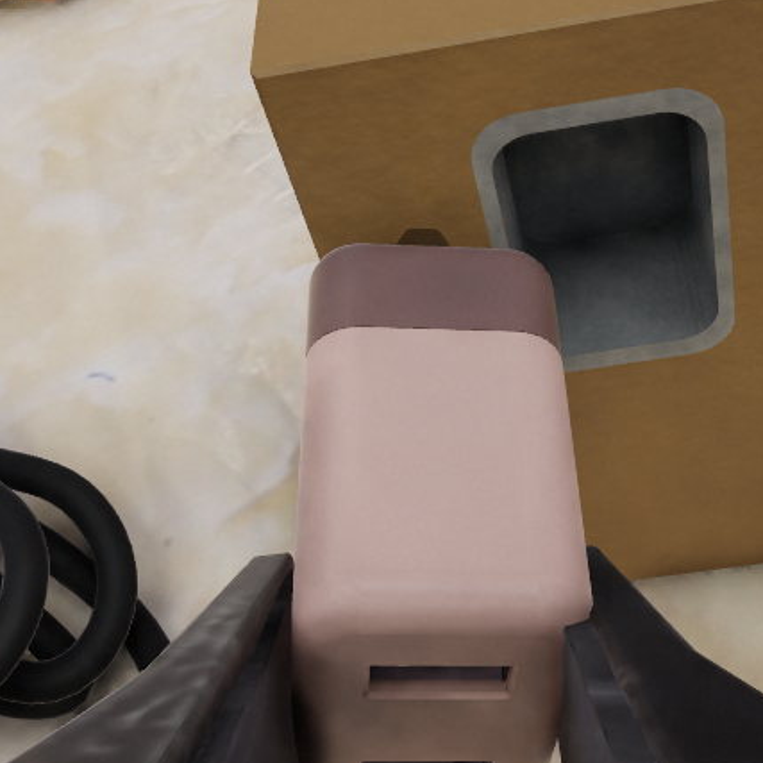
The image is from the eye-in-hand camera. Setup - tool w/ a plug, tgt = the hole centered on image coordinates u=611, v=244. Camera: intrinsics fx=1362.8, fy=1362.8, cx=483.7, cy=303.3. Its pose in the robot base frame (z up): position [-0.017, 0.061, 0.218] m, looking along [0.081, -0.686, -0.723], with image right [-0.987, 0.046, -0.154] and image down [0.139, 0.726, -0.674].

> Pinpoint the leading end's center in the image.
(419,269)
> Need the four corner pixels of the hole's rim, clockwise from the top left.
(484,141), (704,105), (720,333), (534,361)
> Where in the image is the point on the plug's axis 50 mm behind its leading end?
(429,619)
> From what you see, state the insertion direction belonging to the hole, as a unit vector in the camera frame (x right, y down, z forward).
[-0.05, -0.73, 0.69]
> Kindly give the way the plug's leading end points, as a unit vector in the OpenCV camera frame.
[-0.05, -0.71, 0.70]
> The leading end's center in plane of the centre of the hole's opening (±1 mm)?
no
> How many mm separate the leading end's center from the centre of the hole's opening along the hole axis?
8.5 mm
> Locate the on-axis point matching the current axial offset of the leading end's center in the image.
(618,291)
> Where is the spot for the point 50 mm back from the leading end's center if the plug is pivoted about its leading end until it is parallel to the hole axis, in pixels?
(425,623)
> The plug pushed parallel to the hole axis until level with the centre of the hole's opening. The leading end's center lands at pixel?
(418,222)
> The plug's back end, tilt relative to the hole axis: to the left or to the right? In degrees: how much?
0°
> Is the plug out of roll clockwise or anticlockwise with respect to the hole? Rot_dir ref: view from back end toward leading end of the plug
clockwise
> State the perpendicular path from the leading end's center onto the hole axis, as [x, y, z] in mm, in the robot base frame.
[-24.4, 0.0, -9.0]
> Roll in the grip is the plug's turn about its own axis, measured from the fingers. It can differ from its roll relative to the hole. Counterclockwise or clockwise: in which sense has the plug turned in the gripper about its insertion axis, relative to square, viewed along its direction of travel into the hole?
Clockwise
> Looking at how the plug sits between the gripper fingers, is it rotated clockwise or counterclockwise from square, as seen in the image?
Clockwise
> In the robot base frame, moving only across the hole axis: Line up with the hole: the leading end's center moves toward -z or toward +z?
-z
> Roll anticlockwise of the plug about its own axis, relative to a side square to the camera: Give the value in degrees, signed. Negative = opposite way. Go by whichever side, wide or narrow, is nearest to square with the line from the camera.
-5
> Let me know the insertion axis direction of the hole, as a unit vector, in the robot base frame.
[0.00, -1.00, 0.00]
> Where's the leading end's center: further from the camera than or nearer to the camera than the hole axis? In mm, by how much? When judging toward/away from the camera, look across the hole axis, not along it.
nearer, 7.2 mm
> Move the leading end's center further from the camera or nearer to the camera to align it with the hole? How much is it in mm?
further, 7.2 mm
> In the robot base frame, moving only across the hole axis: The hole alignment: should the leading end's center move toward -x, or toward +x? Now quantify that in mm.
-x, 24.4 mm
